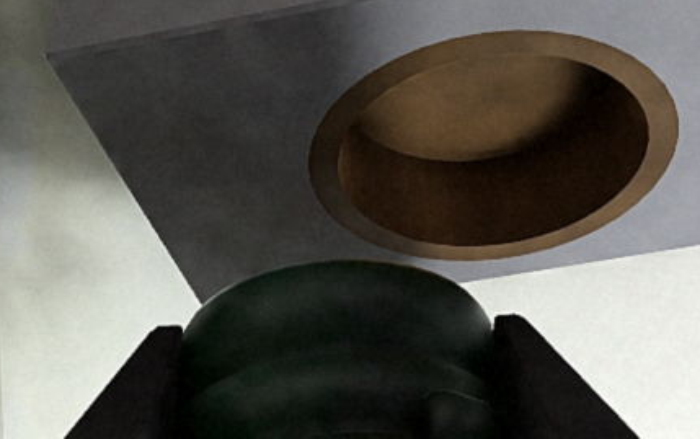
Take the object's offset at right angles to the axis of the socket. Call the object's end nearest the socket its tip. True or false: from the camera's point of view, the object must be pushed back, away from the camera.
False
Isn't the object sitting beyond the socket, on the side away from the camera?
Yes
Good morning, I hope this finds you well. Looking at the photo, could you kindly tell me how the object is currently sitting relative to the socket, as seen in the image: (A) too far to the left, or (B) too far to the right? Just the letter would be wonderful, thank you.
A
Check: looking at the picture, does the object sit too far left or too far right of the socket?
Too far left
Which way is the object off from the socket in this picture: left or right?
left
